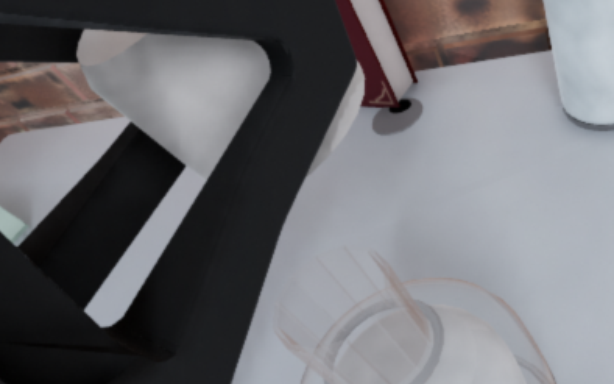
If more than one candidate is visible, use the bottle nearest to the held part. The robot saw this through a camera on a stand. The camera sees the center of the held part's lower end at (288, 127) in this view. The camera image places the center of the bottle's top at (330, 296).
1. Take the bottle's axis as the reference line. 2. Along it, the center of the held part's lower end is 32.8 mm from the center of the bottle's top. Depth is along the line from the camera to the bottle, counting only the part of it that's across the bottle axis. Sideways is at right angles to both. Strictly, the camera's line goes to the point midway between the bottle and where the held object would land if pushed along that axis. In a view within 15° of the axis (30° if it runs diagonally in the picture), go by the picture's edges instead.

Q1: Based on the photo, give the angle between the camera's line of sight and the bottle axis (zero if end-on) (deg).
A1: 50 degrees
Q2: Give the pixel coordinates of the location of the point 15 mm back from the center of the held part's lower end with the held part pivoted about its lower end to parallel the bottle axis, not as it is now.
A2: (237, 54)
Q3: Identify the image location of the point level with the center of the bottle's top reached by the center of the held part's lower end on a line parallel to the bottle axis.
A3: (366, 237)
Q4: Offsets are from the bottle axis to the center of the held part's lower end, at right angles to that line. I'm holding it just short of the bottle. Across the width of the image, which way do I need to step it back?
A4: To the left.
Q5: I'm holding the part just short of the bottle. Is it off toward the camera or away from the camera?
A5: It's off away from the camera.
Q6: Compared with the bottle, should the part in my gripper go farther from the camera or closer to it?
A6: It should go closer to the camera.
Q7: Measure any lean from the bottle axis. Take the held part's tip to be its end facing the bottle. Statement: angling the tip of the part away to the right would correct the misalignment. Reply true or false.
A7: false
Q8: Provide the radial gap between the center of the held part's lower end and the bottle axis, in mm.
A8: 18.6 mm
